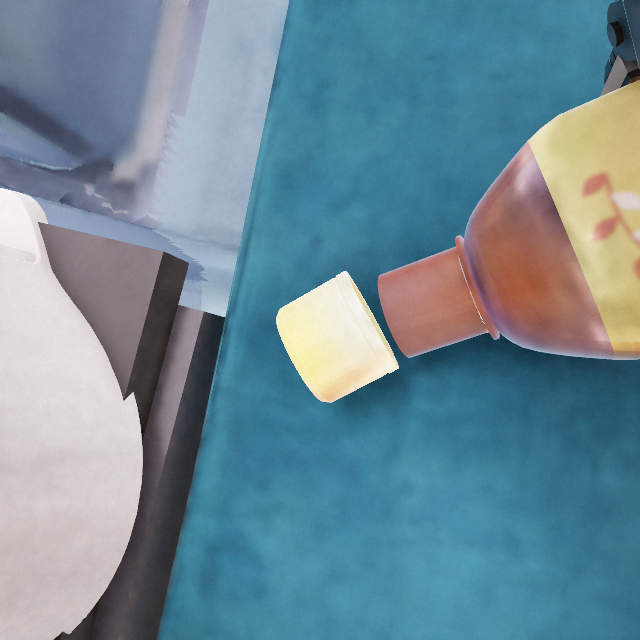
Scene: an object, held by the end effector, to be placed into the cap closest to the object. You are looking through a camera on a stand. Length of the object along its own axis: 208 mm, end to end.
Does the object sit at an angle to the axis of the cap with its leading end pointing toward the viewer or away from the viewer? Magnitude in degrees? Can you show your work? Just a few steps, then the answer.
If it were straight, the object would be seen about 89° from end-on
It's seen about 77° from end-on
Its tail end leans 89 - 77 = 12° toward the viewer, so its leading end points away from the viewer
Final answer: Away, 12°

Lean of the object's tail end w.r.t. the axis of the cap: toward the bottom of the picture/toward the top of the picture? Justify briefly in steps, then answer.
Leading end at [395, 316]
50 mm back along its center line: [573, 250]
If it were straight, that would be at [556, 228]
The difference has a component of 26.8 px toward the bottom of the picture
At about 3.76 px/mm, that's 26.8 / 3.76 = 7.1 mm
Its tail end leans asin(7.1 / 50) = 8° that way, so its leading end points toward the top of the picture
Final answer: Down

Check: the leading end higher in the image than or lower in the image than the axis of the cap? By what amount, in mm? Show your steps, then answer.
Leading end at [395, 316], cap at [372, 319]
Gap along the axis ≈ 6.0 mm
Pushed straight in, it lands at [376, 326]
Its miss has a component of 8.5 px toward the bottom of the picture
Scale that way ≈ 3.54 px/mm
Offset = 8.5 / 3.54 = 2.4 mm
Final answer: Lower, 2.4 mm

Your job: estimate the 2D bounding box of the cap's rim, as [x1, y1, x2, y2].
[349, 278, 394, 359]

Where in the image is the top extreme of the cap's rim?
[349, 278]

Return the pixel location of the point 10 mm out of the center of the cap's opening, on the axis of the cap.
[403, 301]

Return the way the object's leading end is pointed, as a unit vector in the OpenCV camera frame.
[-0.88, 0.34, 0.33]

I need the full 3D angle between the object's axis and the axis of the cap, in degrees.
15°

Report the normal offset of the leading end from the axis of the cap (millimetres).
3.5 mm
